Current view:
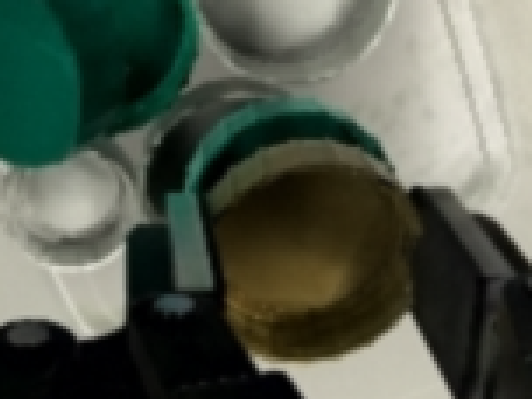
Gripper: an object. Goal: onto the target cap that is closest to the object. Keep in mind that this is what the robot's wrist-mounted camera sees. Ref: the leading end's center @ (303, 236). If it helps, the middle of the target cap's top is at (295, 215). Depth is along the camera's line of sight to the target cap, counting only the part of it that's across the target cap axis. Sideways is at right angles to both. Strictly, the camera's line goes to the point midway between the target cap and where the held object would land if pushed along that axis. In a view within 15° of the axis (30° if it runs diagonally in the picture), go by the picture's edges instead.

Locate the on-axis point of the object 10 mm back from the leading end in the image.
(312, 267)
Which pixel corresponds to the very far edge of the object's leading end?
(336, 318)
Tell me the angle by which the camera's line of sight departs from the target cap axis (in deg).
27°
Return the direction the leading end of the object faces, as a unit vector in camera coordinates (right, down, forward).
[-0.04, -0.37, 0.93]
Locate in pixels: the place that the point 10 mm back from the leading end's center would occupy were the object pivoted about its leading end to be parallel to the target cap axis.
(313, 262)
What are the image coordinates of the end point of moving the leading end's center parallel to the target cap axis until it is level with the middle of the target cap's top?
(295, 216)
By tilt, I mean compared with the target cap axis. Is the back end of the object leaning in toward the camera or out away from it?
away
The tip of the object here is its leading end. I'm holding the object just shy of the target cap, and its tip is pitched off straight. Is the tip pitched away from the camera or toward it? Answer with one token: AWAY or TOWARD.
TOWARD
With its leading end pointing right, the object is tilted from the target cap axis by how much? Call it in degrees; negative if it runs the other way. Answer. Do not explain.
2
